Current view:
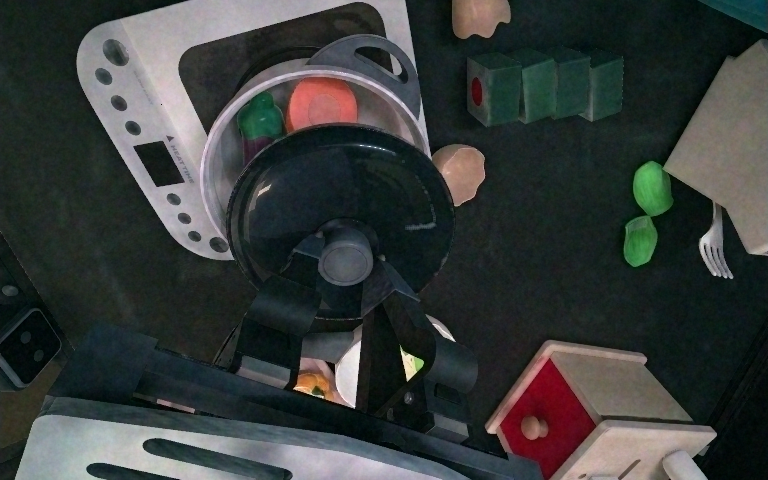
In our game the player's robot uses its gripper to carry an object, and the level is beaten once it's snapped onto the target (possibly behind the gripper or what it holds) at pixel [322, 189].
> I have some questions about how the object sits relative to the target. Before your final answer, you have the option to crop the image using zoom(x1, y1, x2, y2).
zoom(110, 0, 510, 400)
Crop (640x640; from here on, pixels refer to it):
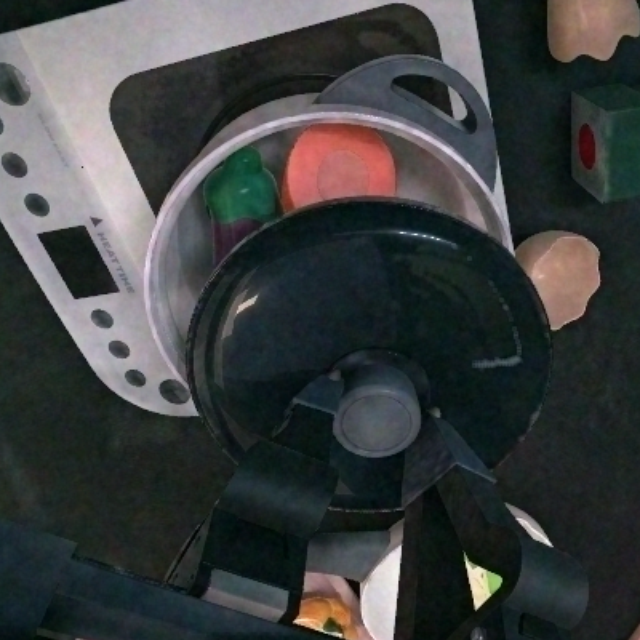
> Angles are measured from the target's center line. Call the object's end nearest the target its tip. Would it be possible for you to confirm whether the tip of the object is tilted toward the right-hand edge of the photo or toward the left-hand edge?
It is tilted toward the right-hand edge.
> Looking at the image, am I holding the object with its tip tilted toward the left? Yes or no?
No
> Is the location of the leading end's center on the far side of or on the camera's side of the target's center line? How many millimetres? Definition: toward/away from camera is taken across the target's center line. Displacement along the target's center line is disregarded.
far side, 20.7 mm
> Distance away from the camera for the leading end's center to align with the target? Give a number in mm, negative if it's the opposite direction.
-20.7
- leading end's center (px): (374, 367)
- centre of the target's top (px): (340, 302)
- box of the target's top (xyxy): [142, 110, 513, 447]
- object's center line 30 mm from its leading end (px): (375, 423)
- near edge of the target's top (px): (292, 113)
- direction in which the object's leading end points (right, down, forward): [-0.09, -0.56, 0.83]
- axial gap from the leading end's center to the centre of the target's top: 9.6 mm
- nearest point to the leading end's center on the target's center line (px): (343, 316)
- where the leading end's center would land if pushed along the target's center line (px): (370, 352)
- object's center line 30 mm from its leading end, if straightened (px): (388, 422)
